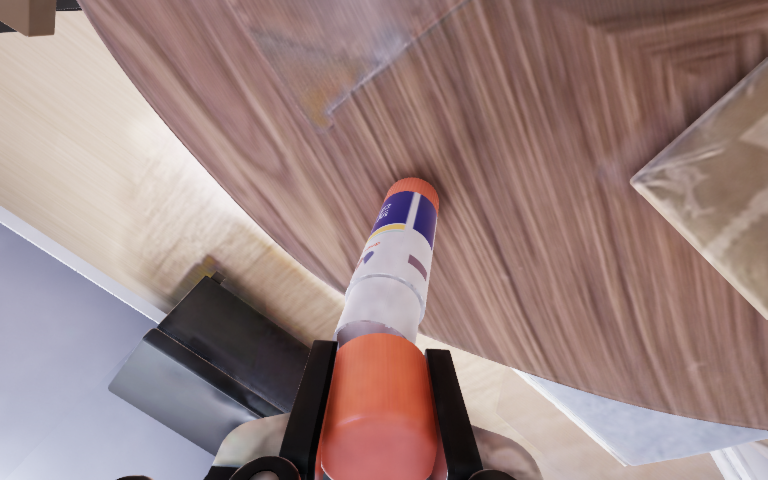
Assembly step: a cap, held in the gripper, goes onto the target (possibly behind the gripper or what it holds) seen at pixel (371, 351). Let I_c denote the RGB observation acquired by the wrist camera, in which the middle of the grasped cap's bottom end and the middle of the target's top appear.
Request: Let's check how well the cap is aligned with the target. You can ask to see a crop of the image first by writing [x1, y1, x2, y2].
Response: [240, 250, 470, 480]
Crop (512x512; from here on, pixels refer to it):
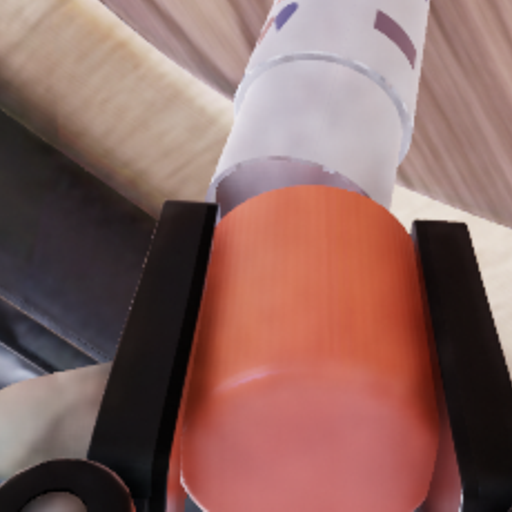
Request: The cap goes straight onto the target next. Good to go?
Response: No. Swing the cap's back end 10 degrees to the left and 9 degrees away from the viewer, pivoting on its leading end. Shift the cap 3 mm to the left and 2 mm toward the viewer. Then slide it straight on.
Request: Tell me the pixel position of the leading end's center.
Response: (309, 269)
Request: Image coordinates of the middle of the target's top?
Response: (293, 224)
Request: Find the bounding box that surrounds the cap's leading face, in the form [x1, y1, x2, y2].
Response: [201, 184, 417, 346]
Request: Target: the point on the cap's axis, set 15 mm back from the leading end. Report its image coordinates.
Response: (309, 373)
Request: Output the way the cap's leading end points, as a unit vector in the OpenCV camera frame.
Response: [-0.01, -0.42, 0.91]
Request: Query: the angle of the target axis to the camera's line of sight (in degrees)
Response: 50
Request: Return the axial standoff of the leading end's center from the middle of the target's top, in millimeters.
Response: 5
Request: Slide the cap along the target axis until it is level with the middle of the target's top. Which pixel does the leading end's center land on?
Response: (316, 240)
